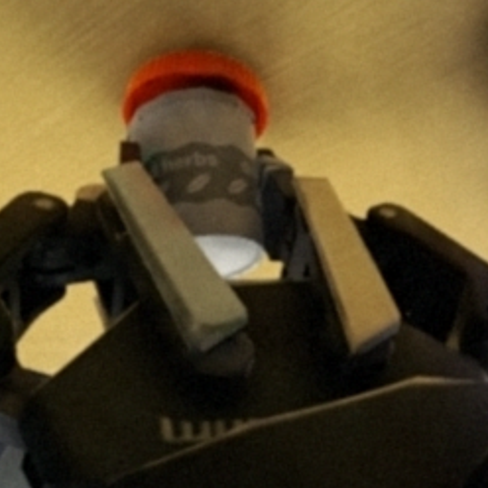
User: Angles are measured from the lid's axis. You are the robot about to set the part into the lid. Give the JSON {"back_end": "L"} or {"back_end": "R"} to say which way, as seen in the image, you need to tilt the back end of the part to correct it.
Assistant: {"back_end": "L"}

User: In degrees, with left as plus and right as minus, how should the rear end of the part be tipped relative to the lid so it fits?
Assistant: +7.6°
